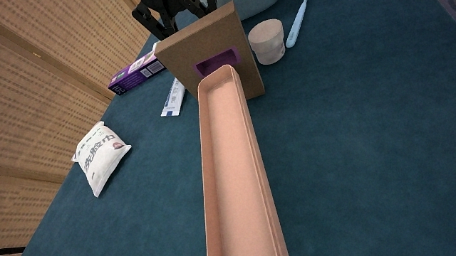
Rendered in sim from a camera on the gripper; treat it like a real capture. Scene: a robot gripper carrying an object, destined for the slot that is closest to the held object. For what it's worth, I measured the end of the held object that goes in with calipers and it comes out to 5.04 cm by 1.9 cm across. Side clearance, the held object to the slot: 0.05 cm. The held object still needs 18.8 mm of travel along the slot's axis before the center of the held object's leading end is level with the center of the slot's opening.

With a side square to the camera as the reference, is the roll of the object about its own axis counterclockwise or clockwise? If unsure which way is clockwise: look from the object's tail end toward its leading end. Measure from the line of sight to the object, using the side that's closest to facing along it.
counterclockwise
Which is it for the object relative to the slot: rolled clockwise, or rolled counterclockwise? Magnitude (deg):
counterclockwise, 8°
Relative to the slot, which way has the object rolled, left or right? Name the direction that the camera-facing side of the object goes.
left
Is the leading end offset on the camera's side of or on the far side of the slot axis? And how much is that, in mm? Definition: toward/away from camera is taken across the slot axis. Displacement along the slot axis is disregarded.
far side, 4.5 mm
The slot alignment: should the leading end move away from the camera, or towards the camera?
towards
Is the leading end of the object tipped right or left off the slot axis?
left
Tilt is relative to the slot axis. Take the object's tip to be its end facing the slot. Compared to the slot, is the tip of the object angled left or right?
Left.
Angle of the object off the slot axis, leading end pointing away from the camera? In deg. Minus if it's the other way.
2
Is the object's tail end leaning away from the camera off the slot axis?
no
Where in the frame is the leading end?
(217, 76)
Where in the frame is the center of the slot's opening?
(216, 63)
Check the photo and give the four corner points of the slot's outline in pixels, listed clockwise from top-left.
(194, 65), (232, 48), (238, 61), (203, 76)
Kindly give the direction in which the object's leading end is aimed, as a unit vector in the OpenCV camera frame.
[-0.14, -0.83, 0.54]
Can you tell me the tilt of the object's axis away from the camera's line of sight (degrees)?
39°
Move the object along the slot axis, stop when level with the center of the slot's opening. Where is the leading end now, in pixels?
(217, 66)
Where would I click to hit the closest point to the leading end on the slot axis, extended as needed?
(216, 73)
